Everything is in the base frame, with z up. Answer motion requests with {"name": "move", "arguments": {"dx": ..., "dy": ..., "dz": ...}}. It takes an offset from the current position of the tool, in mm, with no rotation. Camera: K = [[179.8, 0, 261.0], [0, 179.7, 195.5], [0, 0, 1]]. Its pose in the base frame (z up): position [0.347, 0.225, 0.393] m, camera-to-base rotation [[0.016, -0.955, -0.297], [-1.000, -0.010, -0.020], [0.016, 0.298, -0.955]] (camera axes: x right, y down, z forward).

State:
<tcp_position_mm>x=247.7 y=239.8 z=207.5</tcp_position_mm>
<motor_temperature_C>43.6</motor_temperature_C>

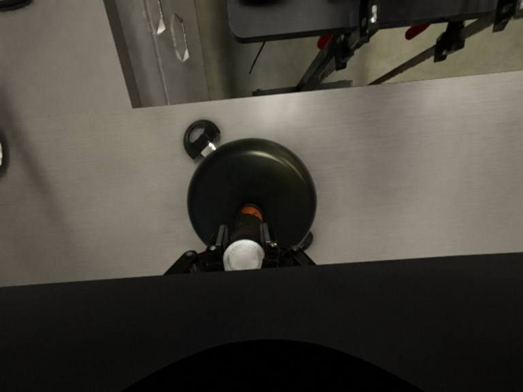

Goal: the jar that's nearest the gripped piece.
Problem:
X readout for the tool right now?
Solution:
247.7
